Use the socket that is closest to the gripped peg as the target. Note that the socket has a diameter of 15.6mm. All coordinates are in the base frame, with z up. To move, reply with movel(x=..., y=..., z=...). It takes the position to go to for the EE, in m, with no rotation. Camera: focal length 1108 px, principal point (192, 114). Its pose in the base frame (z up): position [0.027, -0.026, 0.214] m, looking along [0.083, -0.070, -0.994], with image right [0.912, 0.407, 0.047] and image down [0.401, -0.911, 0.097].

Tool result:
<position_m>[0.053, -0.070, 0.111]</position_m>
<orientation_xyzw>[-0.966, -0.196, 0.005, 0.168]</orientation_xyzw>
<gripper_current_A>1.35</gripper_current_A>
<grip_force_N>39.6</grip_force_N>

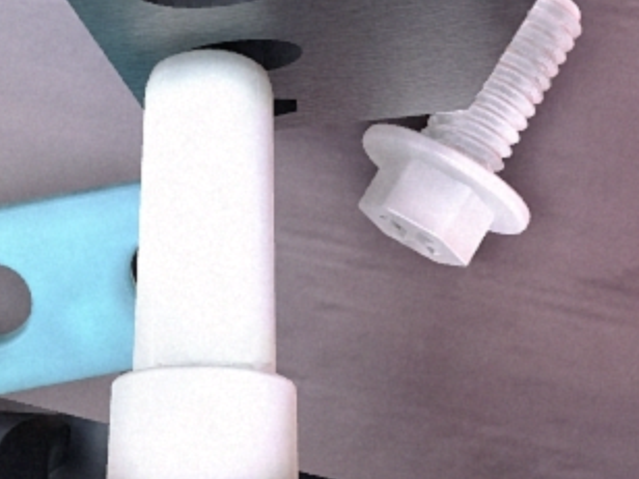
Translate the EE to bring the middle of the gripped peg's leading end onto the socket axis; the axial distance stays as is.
movel(x=0.056, y=-0.069, z=0.109)
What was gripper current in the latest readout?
1.35 A
